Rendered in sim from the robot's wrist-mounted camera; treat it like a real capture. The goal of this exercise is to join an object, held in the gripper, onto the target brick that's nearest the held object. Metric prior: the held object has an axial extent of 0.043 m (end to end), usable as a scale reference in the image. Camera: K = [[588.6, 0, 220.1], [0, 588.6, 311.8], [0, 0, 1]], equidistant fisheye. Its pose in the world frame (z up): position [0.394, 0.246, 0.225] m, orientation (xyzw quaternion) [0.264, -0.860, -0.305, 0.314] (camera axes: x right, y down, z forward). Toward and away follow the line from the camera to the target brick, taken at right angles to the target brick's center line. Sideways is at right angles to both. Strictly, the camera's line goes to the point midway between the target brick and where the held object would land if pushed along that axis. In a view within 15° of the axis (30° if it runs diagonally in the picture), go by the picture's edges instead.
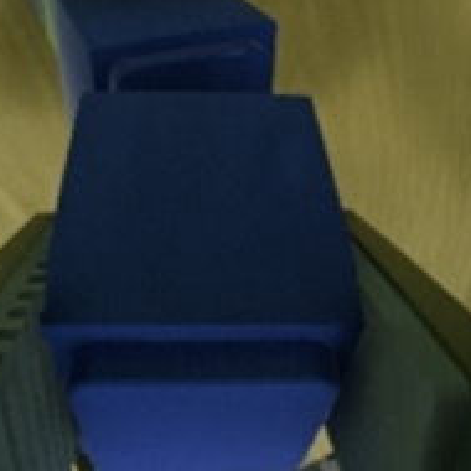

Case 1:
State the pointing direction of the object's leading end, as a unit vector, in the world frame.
[-0.16, -0.31, -0.94]

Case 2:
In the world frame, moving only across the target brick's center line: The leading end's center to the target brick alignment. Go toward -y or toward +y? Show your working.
Move to the right ≈ 5.1 mm, along [-0.31, -0.95, 0.00]
Move further from the camera ≈ 0.3 mm, along [-0.95, 0.31, 0.00]
y: 5.1 × -0.95 + 0.3 × 0.31 = -4.8 mm
Final answer: -y

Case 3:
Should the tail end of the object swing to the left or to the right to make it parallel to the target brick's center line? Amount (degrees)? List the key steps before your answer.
Leading end at (193, 176)
30 mm back along its center line: (197, 340)
If it were straight, that would be at (279, 309)
The difference has a component of 85.1 px to the left
At about 8.17 px/mm, that's 85.1 / 8.17 = 10.4 mm
Its tail end leans asin(10.4 / 30) = 20° that way, so its leading end points to the right
Final answer: 20 degrees right

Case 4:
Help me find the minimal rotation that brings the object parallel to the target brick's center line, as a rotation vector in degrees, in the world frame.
[18, -9, 0]

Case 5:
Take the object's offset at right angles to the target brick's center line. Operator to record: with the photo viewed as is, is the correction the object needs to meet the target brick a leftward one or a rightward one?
Rightward

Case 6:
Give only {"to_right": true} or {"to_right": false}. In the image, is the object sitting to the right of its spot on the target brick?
{"to_right": false}

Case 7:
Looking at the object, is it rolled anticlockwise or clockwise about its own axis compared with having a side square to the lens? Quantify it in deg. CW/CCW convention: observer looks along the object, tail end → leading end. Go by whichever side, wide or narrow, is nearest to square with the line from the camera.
3 degrees clockwise

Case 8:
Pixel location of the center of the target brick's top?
(199, 130)

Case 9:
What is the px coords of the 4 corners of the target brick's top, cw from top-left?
(112, 71), (277, 46), (267, 179), (128, 212)

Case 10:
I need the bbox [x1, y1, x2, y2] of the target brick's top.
[112, 46, 277, 212]

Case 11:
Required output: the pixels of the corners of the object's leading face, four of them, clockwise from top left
(80, 91), (311, 94), (281, 245), (99, 245)

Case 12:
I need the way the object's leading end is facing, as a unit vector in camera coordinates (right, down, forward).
[-0.05, -0.82, 0.58]

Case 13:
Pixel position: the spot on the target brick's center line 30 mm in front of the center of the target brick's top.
(280, 238)

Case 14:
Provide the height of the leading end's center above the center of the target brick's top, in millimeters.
9.5

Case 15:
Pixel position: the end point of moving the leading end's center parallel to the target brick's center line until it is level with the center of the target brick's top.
(173, 146)
